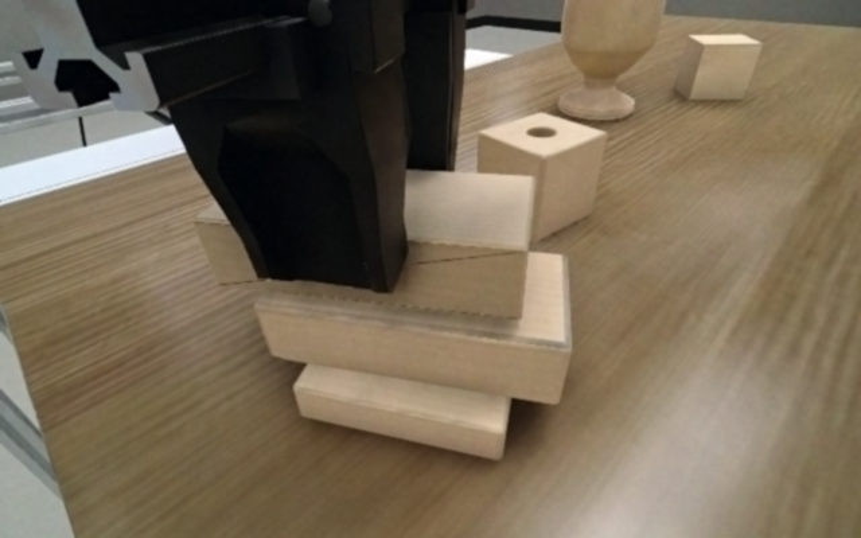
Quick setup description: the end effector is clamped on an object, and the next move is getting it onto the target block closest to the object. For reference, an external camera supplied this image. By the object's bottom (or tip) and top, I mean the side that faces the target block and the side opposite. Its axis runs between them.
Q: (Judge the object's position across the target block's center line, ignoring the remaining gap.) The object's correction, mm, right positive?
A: 7 mm
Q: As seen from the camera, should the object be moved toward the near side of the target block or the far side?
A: near
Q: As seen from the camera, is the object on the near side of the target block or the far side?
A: far
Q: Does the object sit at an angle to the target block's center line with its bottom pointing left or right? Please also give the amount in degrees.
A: right, 0.4°
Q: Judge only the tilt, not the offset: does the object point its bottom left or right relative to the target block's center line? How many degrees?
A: right, 0.4°
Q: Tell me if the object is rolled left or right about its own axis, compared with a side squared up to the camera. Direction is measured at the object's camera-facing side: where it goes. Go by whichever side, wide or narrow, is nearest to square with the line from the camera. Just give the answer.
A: left
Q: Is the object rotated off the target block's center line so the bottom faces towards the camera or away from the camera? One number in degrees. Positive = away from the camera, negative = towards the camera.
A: -1.2
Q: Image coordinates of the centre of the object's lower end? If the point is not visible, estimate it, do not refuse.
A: (381, 260)
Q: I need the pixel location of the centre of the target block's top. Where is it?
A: (418, 277)
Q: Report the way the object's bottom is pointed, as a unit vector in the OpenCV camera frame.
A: [0.05, 0.81, 0.58]
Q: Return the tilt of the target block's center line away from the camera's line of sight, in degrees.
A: 52.5°
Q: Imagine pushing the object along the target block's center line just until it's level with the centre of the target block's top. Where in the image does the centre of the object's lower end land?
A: (382, 265)
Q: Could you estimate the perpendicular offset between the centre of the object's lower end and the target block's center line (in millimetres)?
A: 9 mm
